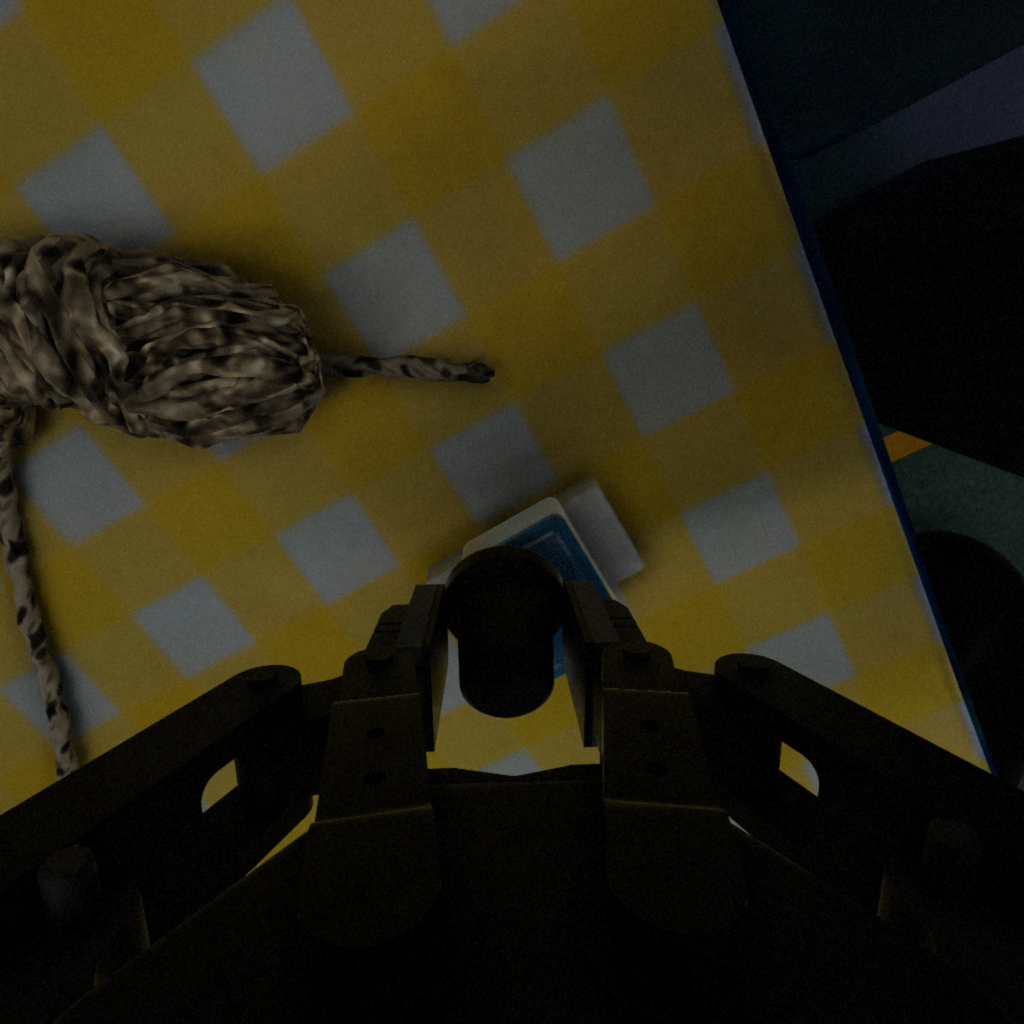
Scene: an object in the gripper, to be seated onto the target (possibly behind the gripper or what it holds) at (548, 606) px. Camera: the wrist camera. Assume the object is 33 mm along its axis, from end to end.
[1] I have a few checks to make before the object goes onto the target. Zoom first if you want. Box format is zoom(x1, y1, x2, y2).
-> zoom(290, 270, 770, 750)
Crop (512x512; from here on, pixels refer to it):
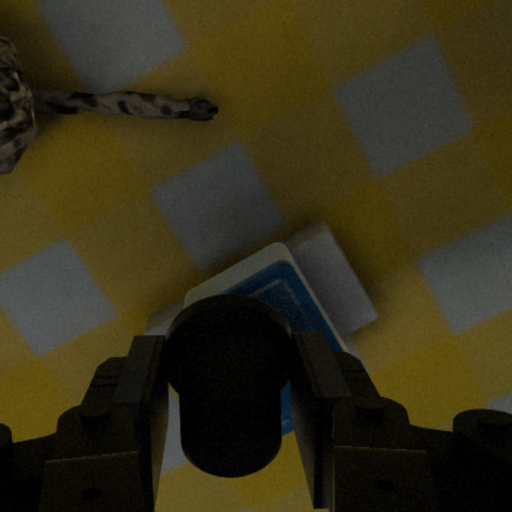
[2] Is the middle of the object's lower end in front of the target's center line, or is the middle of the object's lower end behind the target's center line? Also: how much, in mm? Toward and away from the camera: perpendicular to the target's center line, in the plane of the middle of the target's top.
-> in front, 7.5 mm
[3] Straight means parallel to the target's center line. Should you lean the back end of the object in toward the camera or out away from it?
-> toward
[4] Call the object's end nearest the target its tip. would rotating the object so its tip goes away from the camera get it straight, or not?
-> yes
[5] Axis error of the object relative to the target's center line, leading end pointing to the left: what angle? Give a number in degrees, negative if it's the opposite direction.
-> -2
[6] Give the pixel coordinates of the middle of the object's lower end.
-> (228, 345)
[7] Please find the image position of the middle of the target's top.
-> (275, 358)
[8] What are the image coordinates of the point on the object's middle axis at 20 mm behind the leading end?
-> (230, 402)
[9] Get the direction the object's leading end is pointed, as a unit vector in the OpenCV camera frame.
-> [-0.03, -0.50, 0.86]
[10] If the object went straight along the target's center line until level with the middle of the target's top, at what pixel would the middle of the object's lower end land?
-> (228, 337)
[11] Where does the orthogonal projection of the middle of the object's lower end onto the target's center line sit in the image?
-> (277, 367)
